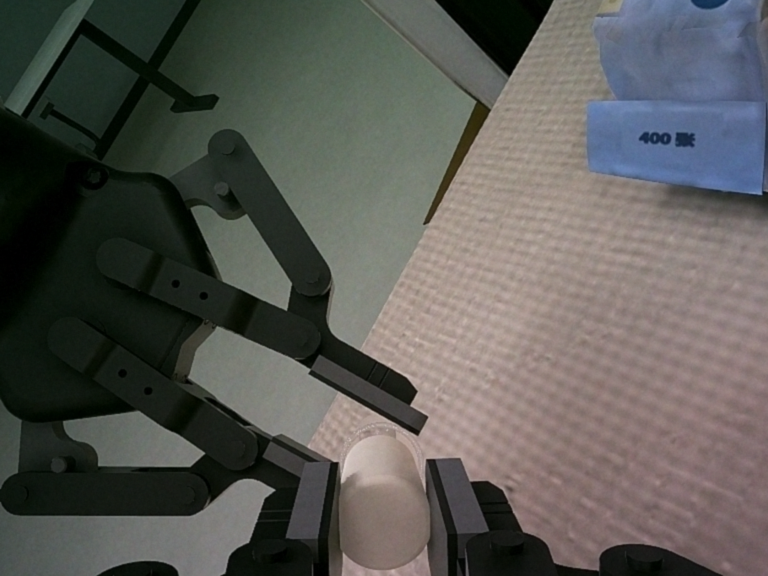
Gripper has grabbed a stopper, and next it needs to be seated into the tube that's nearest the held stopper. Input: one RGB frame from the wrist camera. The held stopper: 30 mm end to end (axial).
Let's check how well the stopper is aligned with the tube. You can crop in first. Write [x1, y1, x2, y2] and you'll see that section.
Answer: [310, 380, 490, 560]
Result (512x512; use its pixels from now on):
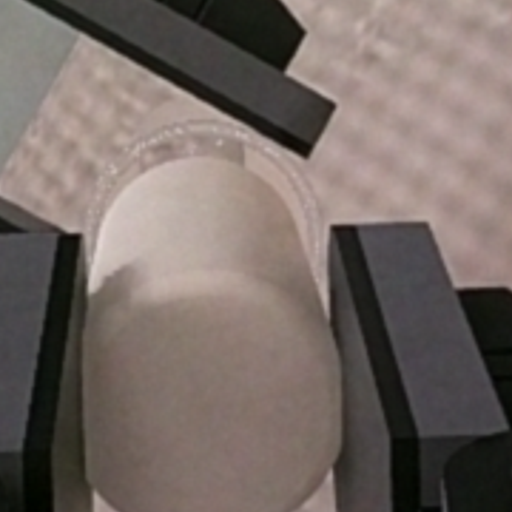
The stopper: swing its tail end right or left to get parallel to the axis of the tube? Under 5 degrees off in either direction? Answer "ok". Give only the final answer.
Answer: ok
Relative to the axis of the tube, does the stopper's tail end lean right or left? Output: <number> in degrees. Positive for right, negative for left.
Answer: 1
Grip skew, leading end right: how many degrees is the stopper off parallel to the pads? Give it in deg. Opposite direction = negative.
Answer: 0
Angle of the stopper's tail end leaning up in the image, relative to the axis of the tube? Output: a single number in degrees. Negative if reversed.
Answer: -17
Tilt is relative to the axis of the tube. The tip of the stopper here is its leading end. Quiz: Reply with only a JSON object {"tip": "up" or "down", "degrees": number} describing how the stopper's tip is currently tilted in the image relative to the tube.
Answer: {"tip": "up", "degrees": 17}
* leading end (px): (198, 250)
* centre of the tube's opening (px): (202, 244)
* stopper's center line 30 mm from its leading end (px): (207, 414)
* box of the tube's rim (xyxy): [96, 137, 308, 353]
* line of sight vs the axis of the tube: 4 degrees
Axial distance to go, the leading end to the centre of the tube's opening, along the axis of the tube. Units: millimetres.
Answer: Unclear when looking along the axis: about 0 to 11 mm. A look from the side would settle it.
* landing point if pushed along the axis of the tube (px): (198, 244)
